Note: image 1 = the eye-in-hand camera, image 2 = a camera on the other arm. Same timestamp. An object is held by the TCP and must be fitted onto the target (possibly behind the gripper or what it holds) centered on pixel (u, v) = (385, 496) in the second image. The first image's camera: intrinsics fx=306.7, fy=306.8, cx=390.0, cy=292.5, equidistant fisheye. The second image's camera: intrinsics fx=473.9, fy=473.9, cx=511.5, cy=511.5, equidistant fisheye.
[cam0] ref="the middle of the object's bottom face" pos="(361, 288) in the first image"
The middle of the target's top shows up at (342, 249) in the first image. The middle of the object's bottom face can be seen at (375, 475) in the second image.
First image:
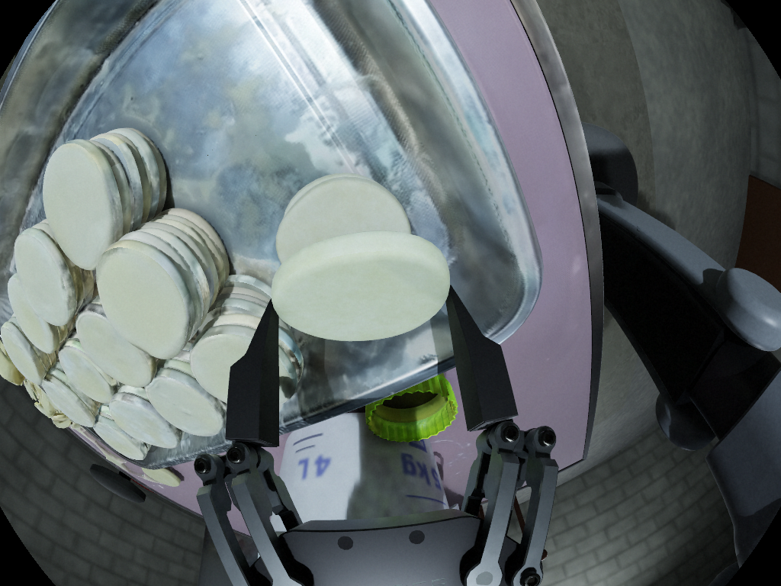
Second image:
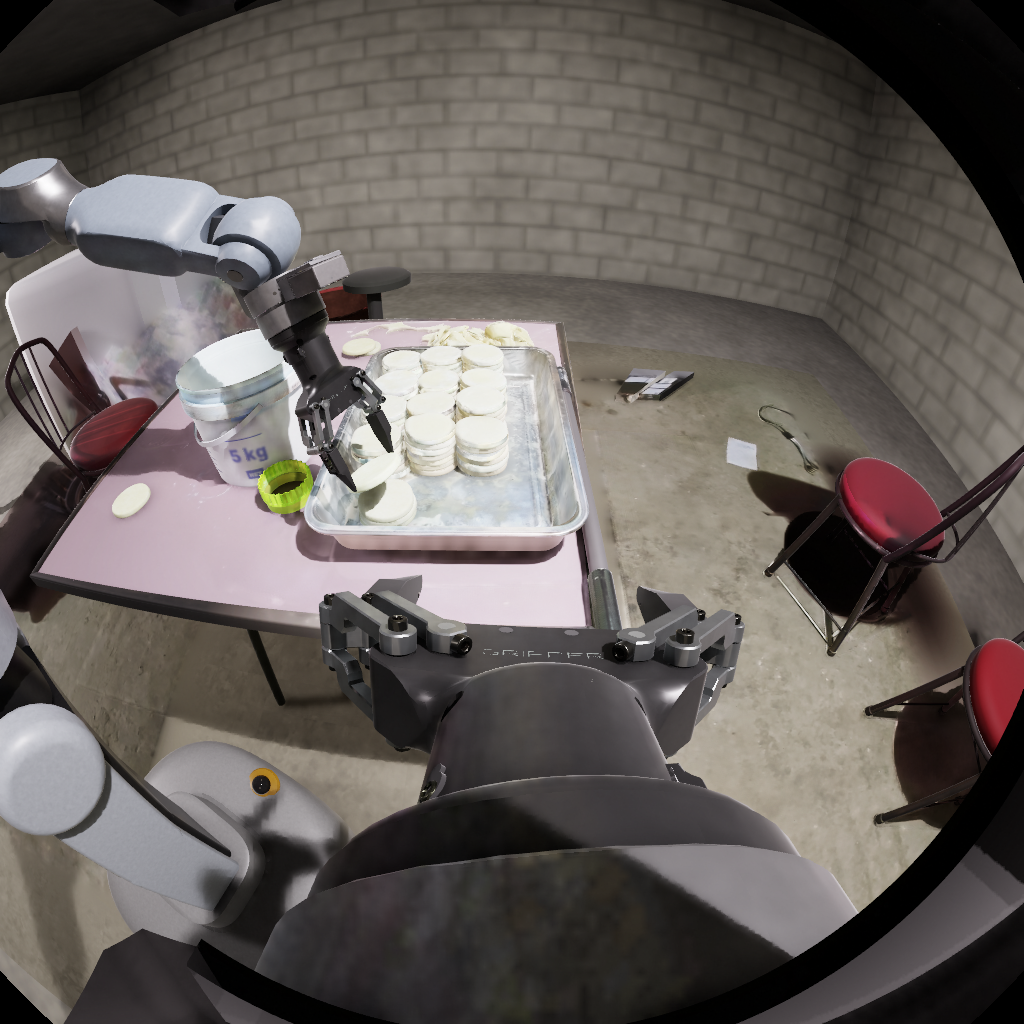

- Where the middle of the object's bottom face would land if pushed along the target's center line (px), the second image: (380, 500)
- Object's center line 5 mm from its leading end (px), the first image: (362, 298)
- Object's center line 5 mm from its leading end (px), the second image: (373, 472)
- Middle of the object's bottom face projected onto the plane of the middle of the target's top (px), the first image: (361, 249)

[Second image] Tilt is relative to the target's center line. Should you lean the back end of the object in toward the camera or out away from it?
toward

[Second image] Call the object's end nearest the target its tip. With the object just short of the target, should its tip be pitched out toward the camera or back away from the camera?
Back away from the camera

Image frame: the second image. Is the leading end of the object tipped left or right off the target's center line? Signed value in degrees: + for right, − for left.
20

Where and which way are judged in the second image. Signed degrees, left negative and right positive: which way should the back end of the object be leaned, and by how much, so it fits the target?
+20°

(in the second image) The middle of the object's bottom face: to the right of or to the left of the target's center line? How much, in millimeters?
Left, 7.5 mm

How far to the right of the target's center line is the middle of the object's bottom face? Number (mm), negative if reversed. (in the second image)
-7.5
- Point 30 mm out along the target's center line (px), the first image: (339, 275)
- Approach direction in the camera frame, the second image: [-0.04, 0.72, 0.70]
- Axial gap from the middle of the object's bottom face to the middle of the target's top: 41.1 mm

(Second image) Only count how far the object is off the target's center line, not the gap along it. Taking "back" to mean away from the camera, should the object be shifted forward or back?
back

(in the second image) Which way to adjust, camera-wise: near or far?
Far.
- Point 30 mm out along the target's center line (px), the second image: (381, 478)
